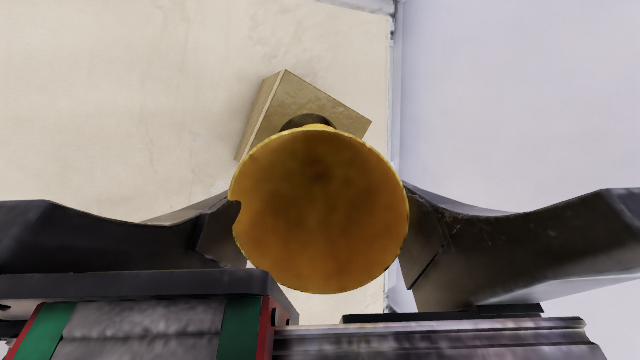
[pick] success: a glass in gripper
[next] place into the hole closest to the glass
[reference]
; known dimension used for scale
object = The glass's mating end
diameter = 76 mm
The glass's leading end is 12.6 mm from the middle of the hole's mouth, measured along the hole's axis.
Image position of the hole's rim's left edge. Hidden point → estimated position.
(274, 150)
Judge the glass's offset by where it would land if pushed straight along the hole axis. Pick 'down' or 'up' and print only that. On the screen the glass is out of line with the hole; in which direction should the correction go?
up
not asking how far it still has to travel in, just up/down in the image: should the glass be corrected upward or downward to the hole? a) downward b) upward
b
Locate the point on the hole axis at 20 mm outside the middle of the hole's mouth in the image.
(312, 152)
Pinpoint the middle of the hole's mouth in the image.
(308, 148)
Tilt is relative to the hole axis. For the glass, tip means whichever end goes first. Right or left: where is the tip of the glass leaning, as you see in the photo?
right
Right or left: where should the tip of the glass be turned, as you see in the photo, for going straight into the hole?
left
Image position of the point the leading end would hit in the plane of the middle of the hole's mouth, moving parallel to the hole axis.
(313, 154)
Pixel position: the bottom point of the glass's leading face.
(316, 189)
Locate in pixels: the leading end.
(316, 157)
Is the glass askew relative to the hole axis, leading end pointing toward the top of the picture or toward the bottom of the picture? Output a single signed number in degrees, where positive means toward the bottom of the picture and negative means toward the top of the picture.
+8
